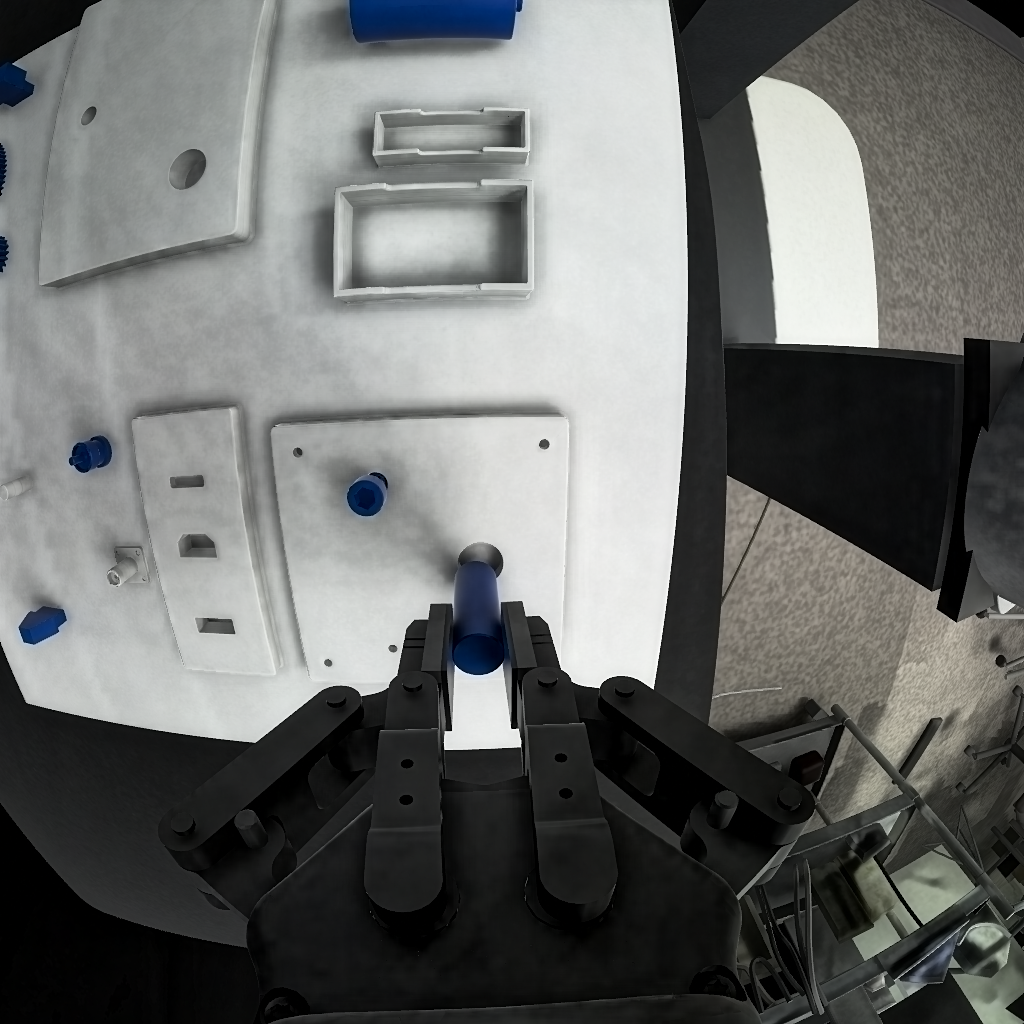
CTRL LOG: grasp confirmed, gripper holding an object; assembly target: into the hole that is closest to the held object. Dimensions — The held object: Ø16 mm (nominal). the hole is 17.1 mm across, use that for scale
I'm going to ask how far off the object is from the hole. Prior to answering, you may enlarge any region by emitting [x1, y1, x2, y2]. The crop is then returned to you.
[400, 480, 570, 650]
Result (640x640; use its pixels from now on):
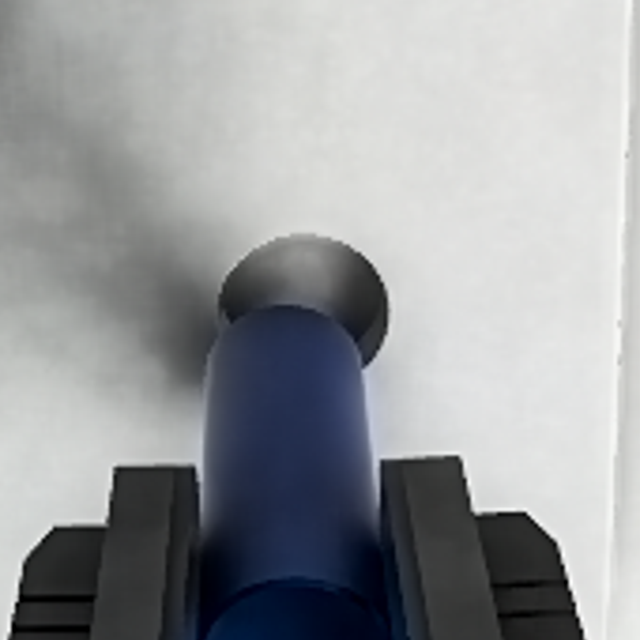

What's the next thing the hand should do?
Tilt the object's rear end 4° nearer to the camera, pivoting on its leading end. Move the object 2.2 mm to the right and 6.0 mm nearer to the camera. Then push it straight in.
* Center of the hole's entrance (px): (303, 315)
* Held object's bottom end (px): (284, 372)
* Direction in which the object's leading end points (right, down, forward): [-0.08, -0.36, 0.93]
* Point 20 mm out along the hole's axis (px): (308, 400)
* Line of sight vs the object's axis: 28°

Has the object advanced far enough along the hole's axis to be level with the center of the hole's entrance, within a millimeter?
Yes
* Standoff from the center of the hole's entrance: 0.7 mm
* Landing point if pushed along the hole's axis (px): (284, 370)
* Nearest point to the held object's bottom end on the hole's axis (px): (303, 317)
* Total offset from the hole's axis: 6.4 mm
